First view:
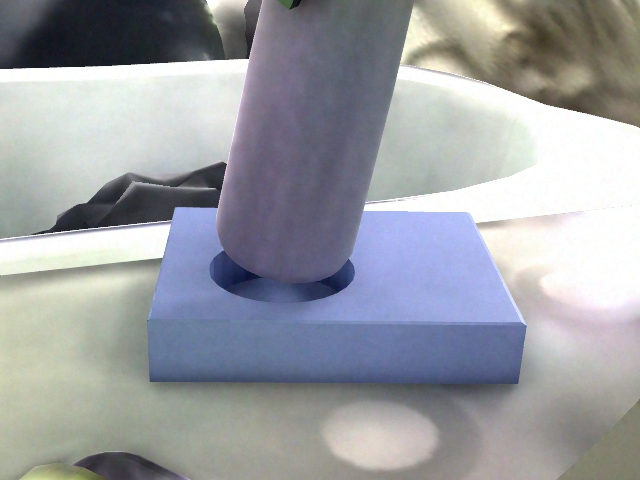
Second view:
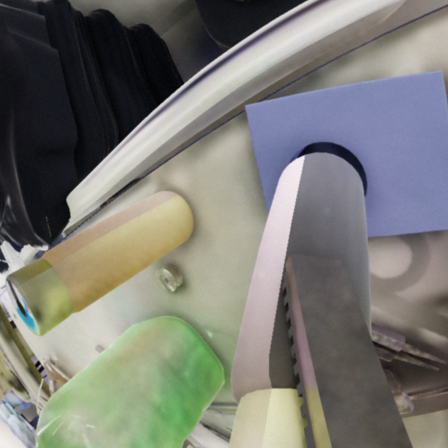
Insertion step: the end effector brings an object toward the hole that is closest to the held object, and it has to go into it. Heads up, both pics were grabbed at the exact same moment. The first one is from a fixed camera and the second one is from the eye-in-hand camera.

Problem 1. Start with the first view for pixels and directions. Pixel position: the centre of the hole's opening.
(282, 268)
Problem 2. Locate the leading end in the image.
(283, 241)
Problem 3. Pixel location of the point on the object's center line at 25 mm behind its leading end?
(300, 164)
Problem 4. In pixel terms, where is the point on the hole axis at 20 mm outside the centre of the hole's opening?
(283, 201)
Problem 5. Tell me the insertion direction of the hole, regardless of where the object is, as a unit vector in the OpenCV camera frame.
[-0.04, 0.91, 0.41]
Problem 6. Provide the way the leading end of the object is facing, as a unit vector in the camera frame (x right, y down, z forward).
[-0.20, 0.78, 0.59]
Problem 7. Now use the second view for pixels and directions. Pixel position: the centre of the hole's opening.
(324, 183)
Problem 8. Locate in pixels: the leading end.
(320, 188)
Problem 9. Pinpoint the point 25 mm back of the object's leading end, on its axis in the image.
(317, 219)
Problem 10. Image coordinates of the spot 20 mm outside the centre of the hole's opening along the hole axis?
(313, 196)
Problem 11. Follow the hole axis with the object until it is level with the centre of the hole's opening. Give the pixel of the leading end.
(325, 183)
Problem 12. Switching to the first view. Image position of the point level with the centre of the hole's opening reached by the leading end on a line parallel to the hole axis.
(282, 268)
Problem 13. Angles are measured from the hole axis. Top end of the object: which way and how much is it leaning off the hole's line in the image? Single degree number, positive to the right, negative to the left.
9°
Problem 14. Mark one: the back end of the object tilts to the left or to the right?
right
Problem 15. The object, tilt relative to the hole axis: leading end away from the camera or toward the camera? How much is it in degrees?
13° away
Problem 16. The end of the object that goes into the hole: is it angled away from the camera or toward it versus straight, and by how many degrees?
Away from the camera, 13°
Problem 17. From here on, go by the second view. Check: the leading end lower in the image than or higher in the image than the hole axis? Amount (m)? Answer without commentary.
0.0001 m lower
